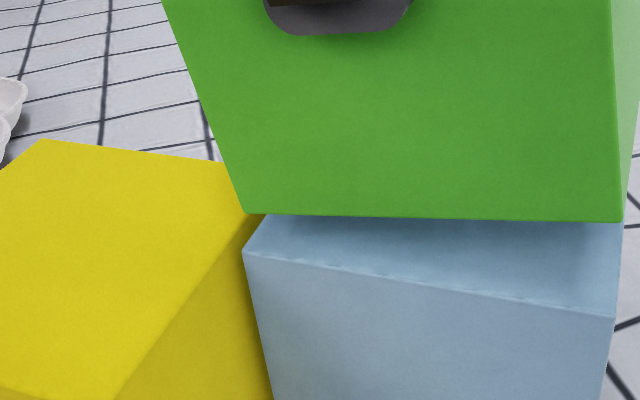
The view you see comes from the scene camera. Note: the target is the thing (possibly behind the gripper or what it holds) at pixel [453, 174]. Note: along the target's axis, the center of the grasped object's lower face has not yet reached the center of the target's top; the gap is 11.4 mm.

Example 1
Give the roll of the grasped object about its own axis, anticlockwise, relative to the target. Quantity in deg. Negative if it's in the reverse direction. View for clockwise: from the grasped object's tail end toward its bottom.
-1
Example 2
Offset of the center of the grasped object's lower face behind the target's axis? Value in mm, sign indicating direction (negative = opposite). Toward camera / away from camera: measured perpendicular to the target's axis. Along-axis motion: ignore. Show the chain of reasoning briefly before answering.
Bottom at x=458, y=120, target at x=453, y=174
Gap along the axis ≈ 11.4 mm
Pushed straight on, it lands at x=457, y=165
Its miss has a component of 9.5 px away from the viewer
Scale that way ≈ 2.55 px/mm
Offset = 9.5 / 2.55 = 3.7 mm
So: 3.7
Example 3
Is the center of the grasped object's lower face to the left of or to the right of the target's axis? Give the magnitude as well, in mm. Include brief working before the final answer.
Bottom at x=458, y=120, target at x=453, y=174
Gap along the axis ≈ 11.4 mm
Pushed straight on, it lands at x=457, y=165
Its miss has a component of 4.3 px to the right
Scale that way ≈ 4.64 px/mm
Offset = 4.3 / 4.64 = 0.9 mm
So: 0.9 mm right
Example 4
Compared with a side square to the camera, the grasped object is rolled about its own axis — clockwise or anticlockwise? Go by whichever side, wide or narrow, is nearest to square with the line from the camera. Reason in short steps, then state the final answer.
Across its bottom, its midline runs from x=312, y=126 to x=639, y=112
Square to the camera, that would run from x=299, y=152 to x=632, y=85
So it's rolled about 19° clockwise
So: clockwise
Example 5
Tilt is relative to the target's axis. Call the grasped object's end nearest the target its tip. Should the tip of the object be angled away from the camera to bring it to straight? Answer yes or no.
yes
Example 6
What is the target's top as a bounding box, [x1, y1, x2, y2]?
[237, 86, 635, 319]
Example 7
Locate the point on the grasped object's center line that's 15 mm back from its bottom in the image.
x=446, y=55
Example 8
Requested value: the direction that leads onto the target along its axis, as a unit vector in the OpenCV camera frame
[0.10, 0.81, 0.58]
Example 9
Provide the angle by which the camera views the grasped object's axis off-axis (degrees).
63
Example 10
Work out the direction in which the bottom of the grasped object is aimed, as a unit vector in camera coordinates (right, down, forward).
[0.26, 0.82, 0.51]
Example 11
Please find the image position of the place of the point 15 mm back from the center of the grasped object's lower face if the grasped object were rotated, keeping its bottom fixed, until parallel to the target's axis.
x=459, y=55
